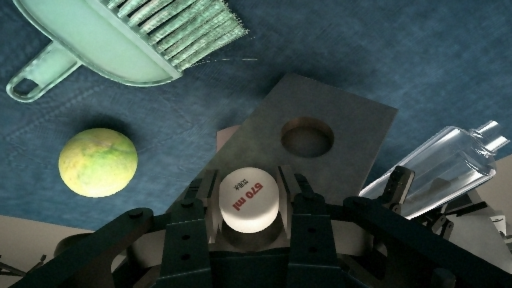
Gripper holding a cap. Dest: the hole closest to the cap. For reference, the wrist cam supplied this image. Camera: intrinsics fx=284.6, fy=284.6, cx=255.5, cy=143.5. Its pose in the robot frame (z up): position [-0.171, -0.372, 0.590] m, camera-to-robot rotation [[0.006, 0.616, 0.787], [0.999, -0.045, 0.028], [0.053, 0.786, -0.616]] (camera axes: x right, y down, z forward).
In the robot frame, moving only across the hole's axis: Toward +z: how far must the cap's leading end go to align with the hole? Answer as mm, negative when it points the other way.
+6
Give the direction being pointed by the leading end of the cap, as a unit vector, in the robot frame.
[1.00, 0.05, 0.00]
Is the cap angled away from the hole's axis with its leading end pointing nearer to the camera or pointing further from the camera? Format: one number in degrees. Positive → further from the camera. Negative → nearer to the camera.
0
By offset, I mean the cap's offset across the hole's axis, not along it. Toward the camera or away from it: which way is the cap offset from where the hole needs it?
Away
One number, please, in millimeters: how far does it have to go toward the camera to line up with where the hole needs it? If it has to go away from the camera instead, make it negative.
+6 mm
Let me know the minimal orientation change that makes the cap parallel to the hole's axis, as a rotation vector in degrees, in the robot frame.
[0, 0, 0]
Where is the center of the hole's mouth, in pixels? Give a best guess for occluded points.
(251, 218)
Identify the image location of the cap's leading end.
(249, 206)
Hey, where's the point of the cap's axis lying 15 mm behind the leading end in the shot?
(247, 193)
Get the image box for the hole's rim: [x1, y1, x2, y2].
[218, 189, 283, 250]
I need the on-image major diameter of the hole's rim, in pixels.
66 px
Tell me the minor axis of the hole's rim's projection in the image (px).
61 px
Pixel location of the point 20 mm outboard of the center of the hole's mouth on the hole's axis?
(248, 202)
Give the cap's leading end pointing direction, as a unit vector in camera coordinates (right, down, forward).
[0.05, 0.61, 0.79]
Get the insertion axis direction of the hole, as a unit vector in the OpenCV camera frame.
[0.05, 0.61, 0.79]
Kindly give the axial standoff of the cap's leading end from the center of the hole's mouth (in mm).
3 mm
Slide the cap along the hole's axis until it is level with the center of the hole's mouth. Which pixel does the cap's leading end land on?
(250, 208)
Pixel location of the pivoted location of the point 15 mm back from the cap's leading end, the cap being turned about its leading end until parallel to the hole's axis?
(247, 193)
